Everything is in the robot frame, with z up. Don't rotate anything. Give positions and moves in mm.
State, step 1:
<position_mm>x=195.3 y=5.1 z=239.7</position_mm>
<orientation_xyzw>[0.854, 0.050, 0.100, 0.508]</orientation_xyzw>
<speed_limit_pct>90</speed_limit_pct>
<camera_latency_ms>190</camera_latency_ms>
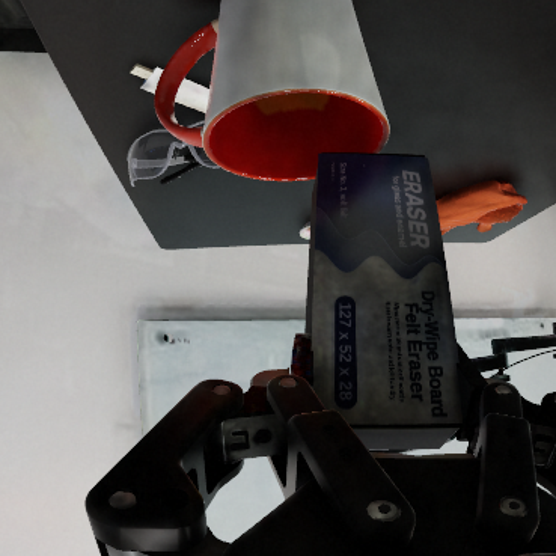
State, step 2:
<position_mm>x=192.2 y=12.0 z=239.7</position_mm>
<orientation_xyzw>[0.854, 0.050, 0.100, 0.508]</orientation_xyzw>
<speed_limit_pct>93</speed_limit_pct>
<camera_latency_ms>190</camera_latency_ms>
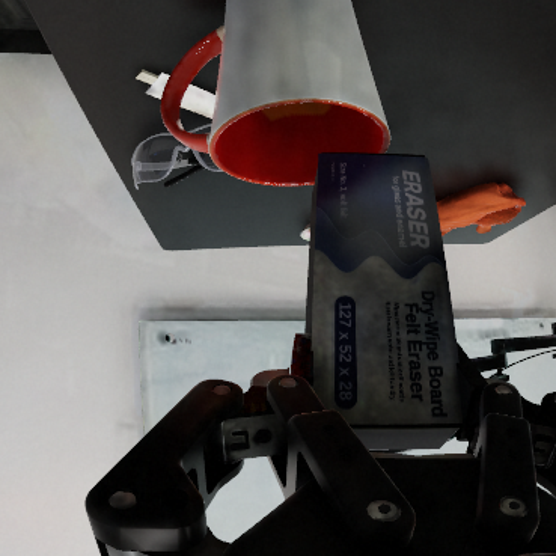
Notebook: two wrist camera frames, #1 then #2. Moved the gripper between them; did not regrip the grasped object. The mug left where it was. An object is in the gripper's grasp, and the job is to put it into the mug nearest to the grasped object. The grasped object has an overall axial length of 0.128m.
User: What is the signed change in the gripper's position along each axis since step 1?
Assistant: x=-3.1 y=6.9 z=0.0
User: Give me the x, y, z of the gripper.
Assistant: x=192.2 y=12.0 z=239.7
